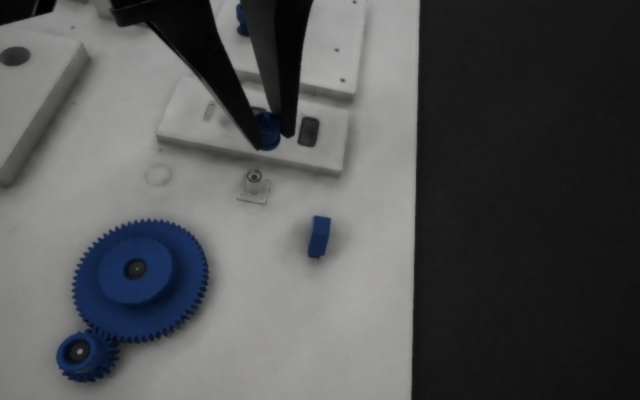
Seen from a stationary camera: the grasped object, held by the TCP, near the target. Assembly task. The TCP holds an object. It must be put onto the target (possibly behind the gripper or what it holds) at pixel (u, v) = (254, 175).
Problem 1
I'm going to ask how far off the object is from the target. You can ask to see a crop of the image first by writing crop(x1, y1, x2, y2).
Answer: crop(230, 80, 340, 190)
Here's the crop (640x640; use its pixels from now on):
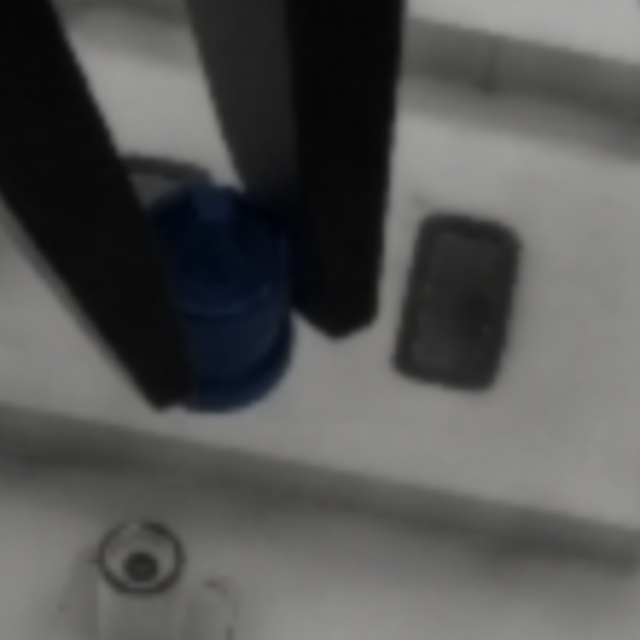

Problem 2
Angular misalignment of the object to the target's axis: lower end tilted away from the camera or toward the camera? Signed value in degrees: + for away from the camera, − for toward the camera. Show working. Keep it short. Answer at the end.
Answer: Lower end at (211, 344)
20 mm back along its center line: (209, 215)
If it were straight, that would be at (216, 193)
The difference has a component of 20.5 px toward the camera
At about 9.89 px/mm, that's 20.5 / 9.89 = 2.1 mm
Its tail end leans asin(2.1 / 20) = 6° that way, so its lower end points away from the camera
=> 6

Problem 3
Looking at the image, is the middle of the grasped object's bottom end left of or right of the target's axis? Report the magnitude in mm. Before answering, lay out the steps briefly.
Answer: Lower end at (211, 344), target at (140, 556)
Gap along the axis ≈ 28.7 mm
Pushed straight on, it lands at (206, 518)
Its miss has a component of 65.4 px right
Scale that way ≈ 10.29 px/mm
Offset = 65.4 / 10.29 = 6.4 mm
=> Right, 6.4 mm

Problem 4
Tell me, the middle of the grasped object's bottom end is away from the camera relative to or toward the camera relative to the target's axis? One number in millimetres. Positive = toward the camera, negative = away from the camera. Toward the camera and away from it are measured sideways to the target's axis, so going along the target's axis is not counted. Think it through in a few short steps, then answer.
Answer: Lower end at (211, 344), target at (140, 556)
Gap along the axis ≈ 28.7 mm
Pushed straight on, it lands at (206, 518)
Its miss has a component of 39.4 px away from the camera
Scale that way ≈ 8.69 px/mm
Offset = 39.4 / 8.69 = 4.5 mm
=> -4.5

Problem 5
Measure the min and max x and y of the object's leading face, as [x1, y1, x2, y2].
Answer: [128, 274, 294, 416]

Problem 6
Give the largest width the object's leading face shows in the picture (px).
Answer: 166 px

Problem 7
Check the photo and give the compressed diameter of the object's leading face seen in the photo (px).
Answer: 142 px

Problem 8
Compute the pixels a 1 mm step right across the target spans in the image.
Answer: 10.4

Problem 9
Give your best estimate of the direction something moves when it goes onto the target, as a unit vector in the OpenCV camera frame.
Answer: [-0.14, 0.46, 0.88]

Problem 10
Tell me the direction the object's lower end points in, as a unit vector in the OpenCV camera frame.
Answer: [-0.12, 0.36, 0.92]
